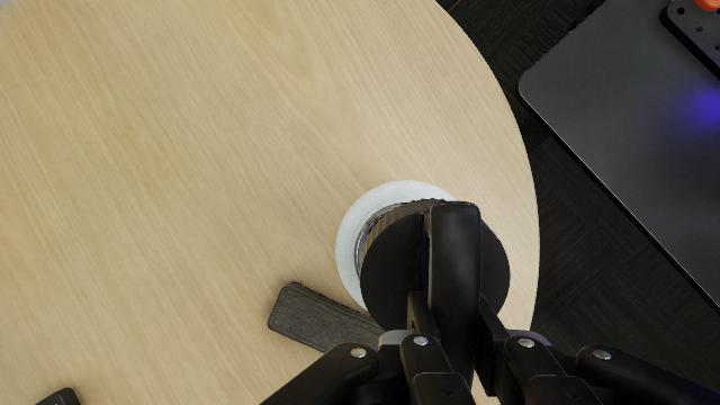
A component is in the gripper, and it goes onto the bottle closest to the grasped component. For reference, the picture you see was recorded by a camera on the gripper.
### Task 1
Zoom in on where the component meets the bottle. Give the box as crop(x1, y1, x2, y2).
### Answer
crop(320, 135, 590, 405)
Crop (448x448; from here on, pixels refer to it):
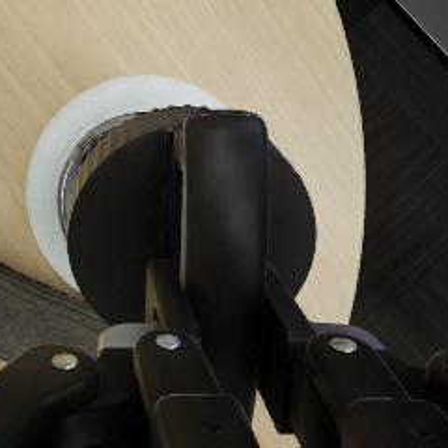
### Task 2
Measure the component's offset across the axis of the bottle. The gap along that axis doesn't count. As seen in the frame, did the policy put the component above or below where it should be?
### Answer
Below
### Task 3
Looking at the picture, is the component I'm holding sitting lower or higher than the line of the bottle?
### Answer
lower
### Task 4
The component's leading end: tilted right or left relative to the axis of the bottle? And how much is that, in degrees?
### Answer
left, 5 deg
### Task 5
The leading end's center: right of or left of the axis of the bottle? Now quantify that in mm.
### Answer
right, 11 mm
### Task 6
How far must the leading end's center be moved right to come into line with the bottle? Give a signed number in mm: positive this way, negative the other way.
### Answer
-11
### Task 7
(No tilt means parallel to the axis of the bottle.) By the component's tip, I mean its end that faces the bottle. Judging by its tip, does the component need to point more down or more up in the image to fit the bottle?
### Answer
down
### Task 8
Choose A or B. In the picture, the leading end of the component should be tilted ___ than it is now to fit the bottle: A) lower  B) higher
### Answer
A
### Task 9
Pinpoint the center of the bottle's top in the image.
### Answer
(145, 202)
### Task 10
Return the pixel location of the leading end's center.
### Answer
(180, 212)
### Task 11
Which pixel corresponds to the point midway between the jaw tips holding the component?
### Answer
(205, 297)
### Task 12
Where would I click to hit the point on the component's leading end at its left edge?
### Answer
(68, 214)
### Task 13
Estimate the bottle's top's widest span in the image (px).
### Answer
177 px
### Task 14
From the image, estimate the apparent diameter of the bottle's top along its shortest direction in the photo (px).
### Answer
173 px
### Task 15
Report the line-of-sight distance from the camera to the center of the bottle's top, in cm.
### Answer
22.9 cm
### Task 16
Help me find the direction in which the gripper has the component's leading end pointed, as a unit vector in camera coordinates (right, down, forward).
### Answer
[0.02, -0.27, 0.96]
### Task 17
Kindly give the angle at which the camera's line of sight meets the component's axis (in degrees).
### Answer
25 deg
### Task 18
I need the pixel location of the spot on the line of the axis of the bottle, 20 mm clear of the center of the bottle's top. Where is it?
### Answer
(145, 209)
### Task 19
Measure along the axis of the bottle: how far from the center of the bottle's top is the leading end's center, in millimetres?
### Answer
Unclear from nearly end-on: roughly 13 to 36 mm. A look from the side would help.
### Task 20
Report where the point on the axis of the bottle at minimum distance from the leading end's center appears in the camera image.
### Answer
(145, 208)
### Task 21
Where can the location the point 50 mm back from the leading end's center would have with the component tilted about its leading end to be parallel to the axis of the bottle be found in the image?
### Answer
(193, 236)
